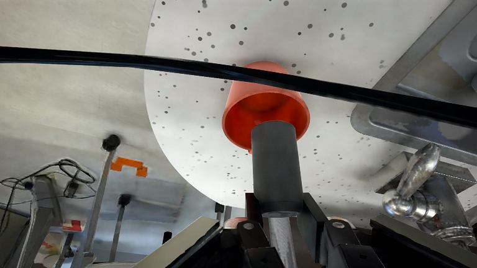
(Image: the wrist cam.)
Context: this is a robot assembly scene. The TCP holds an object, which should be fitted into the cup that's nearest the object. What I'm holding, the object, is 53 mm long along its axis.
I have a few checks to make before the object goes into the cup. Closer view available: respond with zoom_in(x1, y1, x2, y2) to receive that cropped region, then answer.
zoom_in(140, 50, 340, 250)
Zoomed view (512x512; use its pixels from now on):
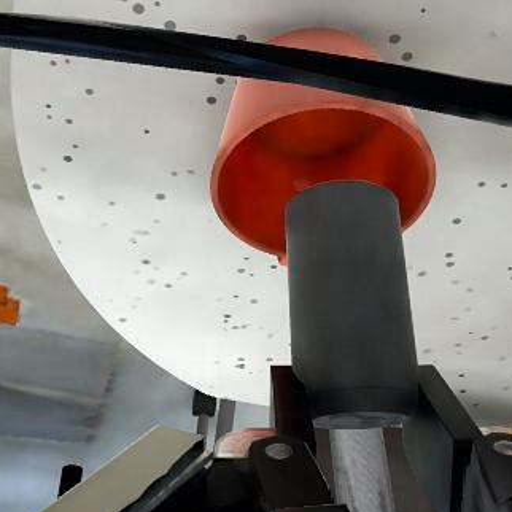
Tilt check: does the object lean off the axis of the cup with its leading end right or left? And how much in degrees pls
Right, 2°
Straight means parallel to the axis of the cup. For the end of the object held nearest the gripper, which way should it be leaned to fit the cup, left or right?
right
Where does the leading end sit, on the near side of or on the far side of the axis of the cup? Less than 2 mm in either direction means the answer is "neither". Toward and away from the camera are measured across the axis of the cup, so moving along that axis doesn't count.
neither
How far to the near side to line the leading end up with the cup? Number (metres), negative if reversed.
-0.0006
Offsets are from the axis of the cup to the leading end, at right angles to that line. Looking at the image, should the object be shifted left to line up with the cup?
Yes
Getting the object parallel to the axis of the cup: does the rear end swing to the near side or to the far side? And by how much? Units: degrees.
Near side, 16°
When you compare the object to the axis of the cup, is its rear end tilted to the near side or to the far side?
Far side
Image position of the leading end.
(340, 201)
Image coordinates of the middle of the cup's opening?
(322, 191)
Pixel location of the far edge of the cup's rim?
(331, 256)
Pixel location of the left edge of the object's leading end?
(286, 206)
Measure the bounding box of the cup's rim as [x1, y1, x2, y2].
[217, 109, 428, 257]
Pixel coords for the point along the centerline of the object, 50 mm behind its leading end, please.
(357, 406)
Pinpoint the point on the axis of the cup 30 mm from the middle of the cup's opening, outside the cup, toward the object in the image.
(332, 286)
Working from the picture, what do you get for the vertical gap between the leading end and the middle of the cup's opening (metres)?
0.0049 m
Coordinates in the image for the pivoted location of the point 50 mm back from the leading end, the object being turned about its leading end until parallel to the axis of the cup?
(363, 382)
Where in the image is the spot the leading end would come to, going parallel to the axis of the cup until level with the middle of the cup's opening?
(338, 187)
